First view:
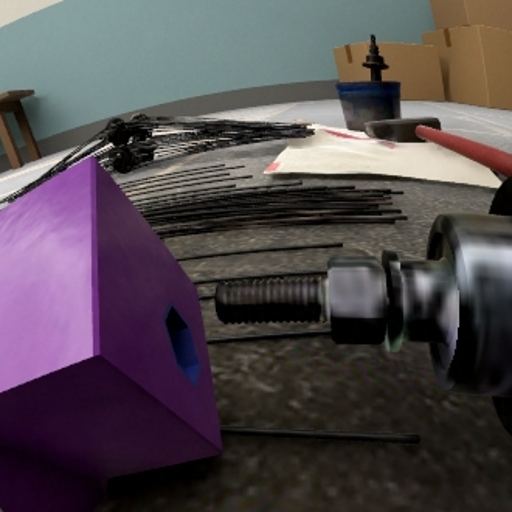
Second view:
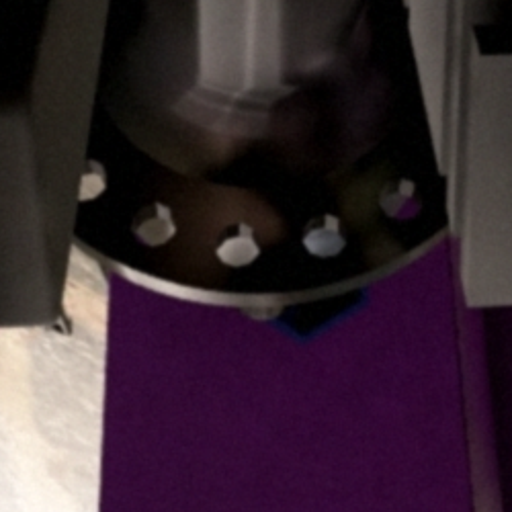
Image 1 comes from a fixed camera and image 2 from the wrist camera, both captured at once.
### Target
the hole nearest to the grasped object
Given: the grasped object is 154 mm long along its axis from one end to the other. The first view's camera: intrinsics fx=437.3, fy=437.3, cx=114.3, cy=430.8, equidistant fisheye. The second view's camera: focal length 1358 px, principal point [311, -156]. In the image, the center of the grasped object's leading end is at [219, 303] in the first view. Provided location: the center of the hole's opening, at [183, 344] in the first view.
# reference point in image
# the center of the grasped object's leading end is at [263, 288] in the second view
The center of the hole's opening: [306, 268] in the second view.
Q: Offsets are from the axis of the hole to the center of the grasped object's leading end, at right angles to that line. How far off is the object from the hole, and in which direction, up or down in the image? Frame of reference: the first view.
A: 4.9 mm up
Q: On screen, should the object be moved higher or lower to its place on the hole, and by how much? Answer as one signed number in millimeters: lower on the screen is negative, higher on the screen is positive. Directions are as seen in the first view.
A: -4.9 mm
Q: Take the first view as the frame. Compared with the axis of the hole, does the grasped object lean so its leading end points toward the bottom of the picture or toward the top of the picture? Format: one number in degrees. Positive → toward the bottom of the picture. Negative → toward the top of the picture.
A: -15
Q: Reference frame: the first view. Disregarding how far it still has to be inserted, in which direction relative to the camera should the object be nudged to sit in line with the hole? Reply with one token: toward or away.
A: away
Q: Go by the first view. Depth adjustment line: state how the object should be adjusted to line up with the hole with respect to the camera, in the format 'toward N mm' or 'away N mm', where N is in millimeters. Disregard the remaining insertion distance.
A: away 1.9 mm
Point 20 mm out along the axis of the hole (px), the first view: [287, 311]
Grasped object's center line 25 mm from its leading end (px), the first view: [365, 299]
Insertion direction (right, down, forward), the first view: [-0.85, 0.23, 0.48]
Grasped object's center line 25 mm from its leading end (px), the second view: [261, 191]
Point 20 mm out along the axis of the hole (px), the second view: [261, 216]
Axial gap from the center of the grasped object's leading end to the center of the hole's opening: 9.2 mm
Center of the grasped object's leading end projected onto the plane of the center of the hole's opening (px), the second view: [283, 309]
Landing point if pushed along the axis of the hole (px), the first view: [171, 319]
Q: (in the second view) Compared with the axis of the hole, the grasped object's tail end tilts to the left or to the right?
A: Right
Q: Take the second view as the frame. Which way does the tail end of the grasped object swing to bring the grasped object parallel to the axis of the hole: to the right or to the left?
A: Left
